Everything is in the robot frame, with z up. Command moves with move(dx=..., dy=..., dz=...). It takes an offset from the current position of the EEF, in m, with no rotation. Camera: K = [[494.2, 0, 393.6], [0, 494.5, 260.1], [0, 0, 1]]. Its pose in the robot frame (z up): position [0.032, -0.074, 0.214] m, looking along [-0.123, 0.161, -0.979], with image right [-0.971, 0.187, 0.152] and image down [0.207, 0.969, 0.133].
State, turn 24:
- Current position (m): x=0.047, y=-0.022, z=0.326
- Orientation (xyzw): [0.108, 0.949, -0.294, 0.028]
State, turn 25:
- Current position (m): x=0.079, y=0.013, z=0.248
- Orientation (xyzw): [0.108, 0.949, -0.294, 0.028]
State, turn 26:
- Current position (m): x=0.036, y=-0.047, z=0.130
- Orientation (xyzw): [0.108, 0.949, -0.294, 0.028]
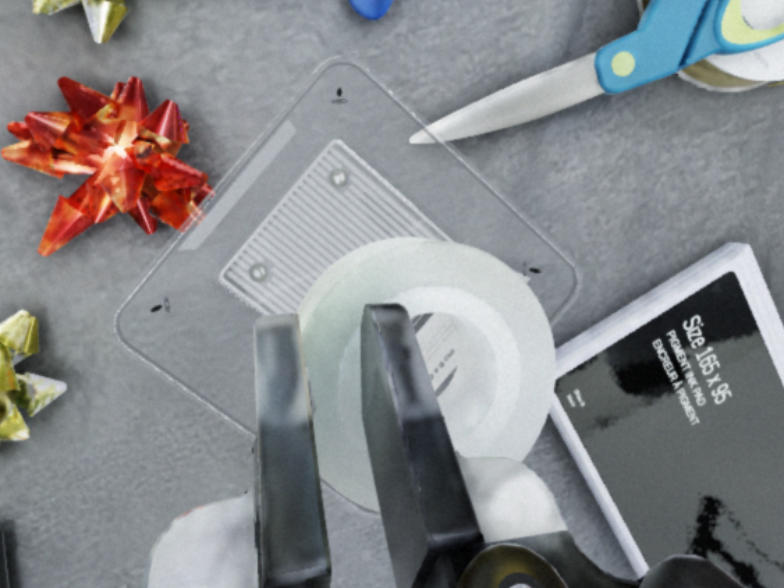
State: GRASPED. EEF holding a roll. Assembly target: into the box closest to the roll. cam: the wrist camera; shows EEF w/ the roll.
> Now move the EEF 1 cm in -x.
move(dx=-0.010, dy=0.000, dz=0.000)
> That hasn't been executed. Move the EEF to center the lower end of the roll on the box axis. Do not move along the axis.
move(dx=0.006, dy=-0.007, dz=0.000)
